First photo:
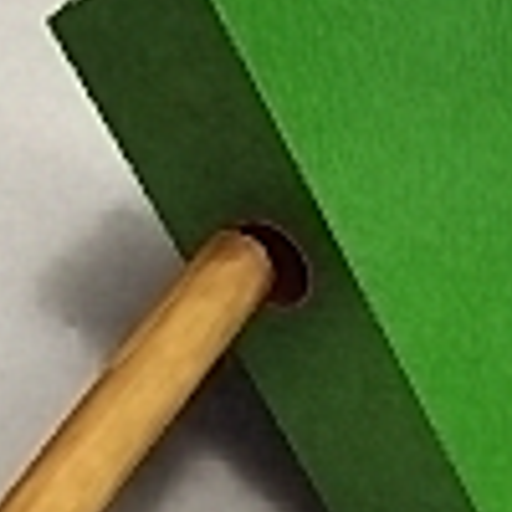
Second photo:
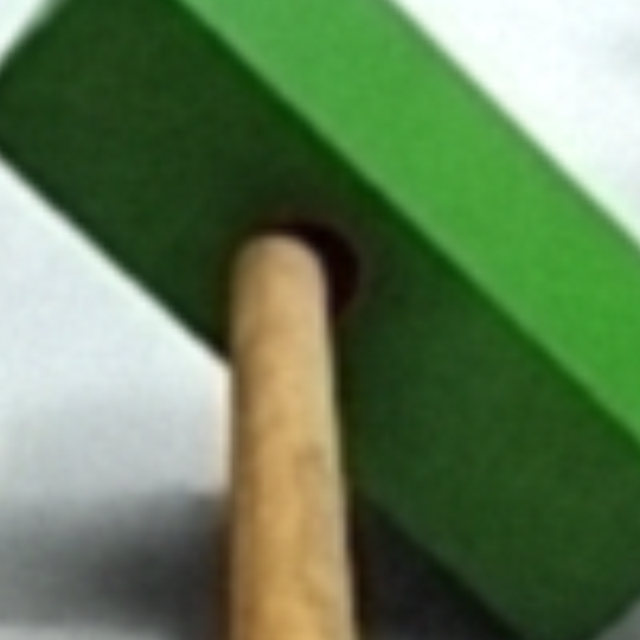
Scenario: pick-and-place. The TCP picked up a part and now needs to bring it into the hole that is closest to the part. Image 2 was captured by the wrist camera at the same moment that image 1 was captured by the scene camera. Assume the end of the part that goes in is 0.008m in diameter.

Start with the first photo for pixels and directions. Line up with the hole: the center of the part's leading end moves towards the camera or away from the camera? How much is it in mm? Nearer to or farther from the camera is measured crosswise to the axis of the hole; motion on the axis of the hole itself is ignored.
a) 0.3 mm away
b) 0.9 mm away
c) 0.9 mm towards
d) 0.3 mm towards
c
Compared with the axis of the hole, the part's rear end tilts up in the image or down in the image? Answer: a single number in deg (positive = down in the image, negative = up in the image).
7
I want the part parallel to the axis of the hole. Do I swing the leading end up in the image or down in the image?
down
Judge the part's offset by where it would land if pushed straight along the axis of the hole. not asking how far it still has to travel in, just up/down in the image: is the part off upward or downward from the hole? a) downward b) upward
b
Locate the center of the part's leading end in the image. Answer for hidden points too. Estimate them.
(245, 256)
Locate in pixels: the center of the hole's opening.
(268, 264)
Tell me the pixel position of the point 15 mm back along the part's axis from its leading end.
(168, 355)
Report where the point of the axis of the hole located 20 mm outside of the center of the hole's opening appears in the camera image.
(144, 386)
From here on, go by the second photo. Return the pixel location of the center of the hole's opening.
(305, 272)
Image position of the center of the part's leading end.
(276, 274)
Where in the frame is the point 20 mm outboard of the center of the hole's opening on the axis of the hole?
(280, 362)
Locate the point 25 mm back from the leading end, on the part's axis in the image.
(281, 389)
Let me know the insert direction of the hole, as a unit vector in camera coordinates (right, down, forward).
[0.09, -0.51, 0.86]
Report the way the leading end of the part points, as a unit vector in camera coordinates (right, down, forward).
[-0.03, -0.51, 0.86]
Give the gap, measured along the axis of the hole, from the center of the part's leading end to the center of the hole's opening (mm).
0.7
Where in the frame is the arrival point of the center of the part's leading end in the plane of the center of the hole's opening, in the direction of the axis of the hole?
(277, 271)
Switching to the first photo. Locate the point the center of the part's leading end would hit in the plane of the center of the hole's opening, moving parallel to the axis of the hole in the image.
(249, 252)
